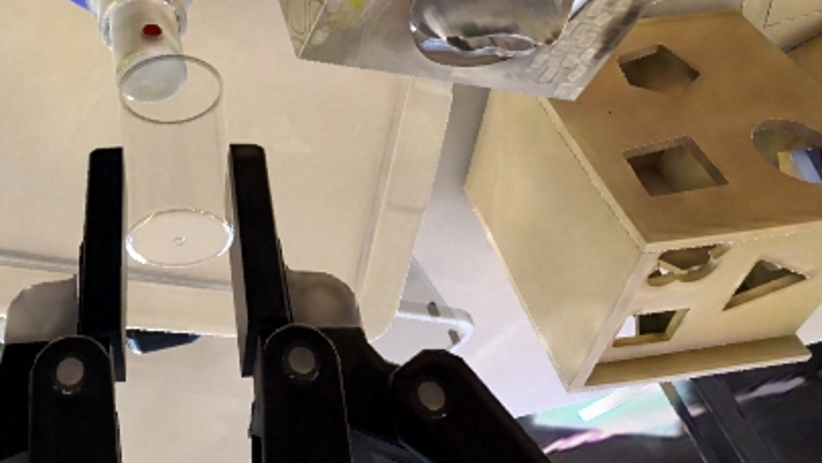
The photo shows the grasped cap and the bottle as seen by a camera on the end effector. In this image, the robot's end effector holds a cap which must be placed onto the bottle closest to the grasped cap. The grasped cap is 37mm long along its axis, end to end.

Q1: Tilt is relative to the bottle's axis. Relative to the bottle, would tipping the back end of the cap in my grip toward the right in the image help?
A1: Yes
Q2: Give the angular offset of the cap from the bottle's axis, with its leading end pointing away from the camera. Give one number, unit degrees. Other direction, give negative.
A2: -5
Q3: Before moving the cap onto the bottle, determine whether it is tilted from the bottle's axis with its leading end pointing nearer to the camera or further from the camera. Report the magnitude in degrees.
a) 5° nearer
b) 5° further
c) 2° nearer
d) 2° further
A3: a
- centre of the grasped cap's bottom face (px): (170, 90)
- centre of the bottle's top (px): (151, 78)
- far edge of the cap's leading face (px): (175, 123)
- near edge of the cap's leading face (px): (166, 54)
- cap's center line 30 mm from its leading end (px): (177, 209)
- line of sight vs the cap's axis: 49°
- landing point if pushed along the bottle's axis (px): (169, 78)
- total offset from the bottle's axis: 3.9 mm
